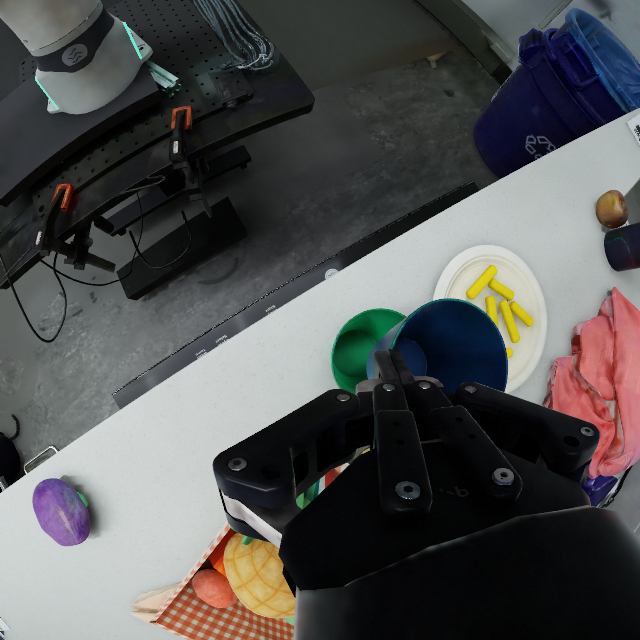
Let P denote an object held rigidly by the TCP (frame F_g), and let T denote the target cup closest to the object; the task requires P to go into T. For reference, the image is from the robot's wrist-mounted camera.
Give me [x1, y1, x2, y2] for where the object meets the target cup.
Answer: [280, 220, 510, 450]
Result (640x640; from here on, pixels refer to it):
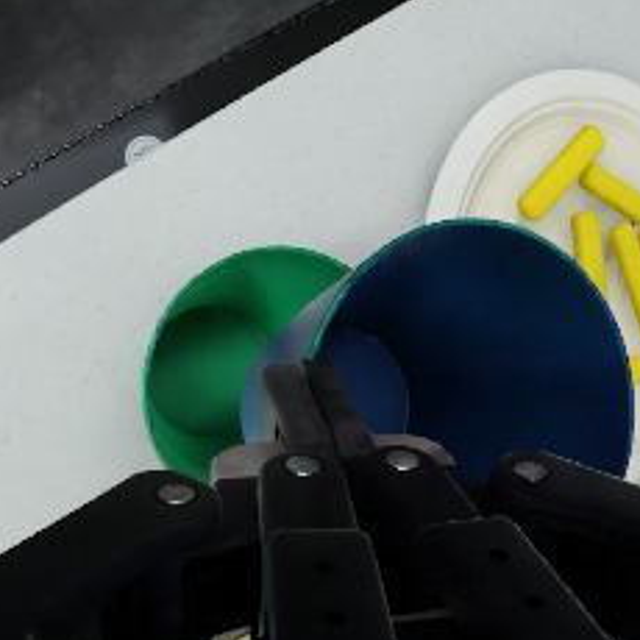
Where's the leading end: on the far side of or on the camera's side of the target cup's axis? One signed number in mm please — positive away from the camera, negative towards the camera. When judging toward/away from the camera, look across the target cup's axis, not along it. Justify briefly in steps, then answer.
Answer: Leading end at x=327, y=409, target cup at x=282, y=388
Gap along the axis ≈ 3.6 mm
Pushed straight in, it lands at x=323, y=408
Its miss has a component of 44.6 px away from the camera
Scale that way ≈ 3.34 px/mm
Offset = 44.6 / 3.34 = 13.4 mm
Answer: 13.4
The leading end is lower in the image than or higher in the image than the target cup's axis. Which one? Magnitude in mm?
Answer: 2.8 mm lower
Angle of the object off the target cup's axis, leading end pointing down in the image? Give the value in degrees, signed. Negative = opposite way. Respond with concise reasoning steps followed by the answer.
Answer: Leading end at x=327, y=409
50 mm back along its center line: x=409, y=415
If it were straight, that would be at x=407, y=430
The difference has a component of 15.3 px up in the image
At about 4.44 px/mm, that's 15.3 / 4.44 = 3.4 mm
Its back end leans asin(3.4 / 50) = 4° that way, so its leading end points down in the image
Answer: 4
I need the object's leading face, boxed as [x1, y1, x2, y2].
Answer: [239, 317, 410, 502]
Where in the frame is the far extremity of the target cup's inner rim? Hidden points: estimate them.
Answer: x=401, y=417
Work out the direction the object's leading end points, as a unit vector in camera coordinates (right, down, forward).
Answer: [-0.15, 0.11, 0.98]
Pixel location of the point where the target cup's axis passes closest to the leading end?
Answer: x=286, y=389
